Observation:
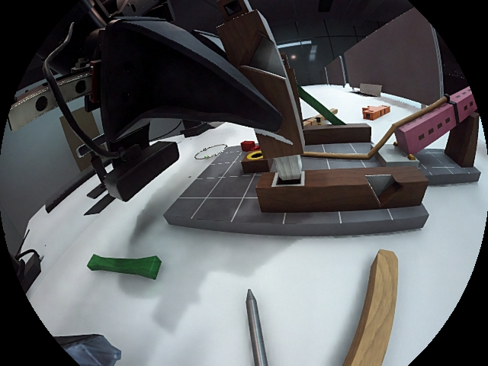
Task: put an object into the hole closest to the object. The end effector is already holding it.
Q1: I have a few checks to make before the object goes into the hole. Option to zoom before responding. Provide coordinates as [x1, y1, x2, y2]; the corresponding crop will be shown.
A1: [230, 110, 330, 210]
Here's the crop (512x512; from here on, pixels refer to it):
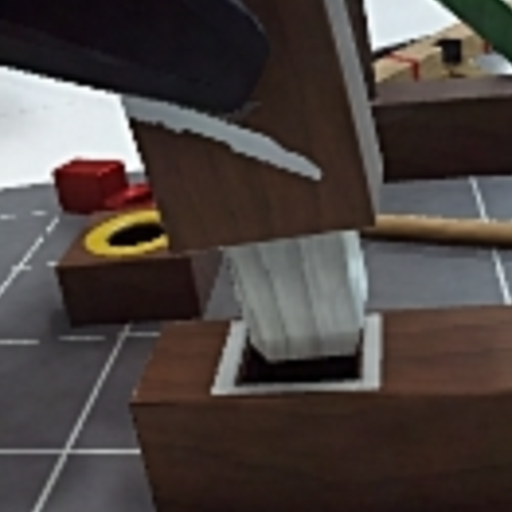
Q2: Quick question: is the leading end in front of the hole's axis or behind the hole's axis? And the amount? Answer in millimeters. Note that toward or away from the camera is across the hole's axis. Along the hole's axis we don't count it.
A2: in front, 1.1 mm
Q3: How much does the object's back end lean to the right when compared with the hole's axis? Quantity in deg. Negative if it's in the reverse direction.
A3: -5
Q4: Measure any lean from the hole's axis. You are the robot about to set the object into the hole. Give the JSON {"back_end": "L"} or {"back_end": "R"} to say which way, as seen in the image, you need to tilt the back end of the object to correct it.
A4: {"back_end": "R"}
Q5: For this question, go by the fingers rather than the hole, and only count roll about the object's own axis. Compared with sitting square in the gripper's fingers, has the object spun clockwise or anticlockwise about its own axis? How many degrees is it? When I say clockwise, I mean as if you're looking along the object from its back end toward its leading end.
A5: clockwise, 1°
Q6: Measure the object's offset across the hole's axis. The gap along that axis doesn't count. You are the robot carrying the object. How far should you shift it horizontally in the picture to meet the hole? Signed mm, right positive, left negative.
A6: -1.9 mm
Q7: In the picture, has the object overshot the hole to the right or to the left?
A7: It has overshot to the right.
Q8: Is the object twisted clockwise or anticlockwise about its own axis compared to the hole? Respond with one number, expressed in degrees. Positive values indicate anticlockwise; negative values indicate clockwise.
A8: -3
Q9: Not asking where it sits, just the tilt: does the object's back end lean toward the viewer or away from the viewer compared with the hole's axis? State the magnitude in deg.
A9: 0°
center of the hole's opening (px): (300, 352)
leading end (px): (316, 339)
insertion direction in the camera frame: [0.24, 0.84, 0.49]
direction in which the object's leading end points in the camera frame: [0.32, 0.83, 0.46]
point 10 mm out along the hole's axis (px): (290, 272)
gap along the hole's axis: 2.1 mm
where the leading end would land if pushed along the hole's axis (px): (318, 355)
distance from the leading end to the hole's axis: 2.2 mm
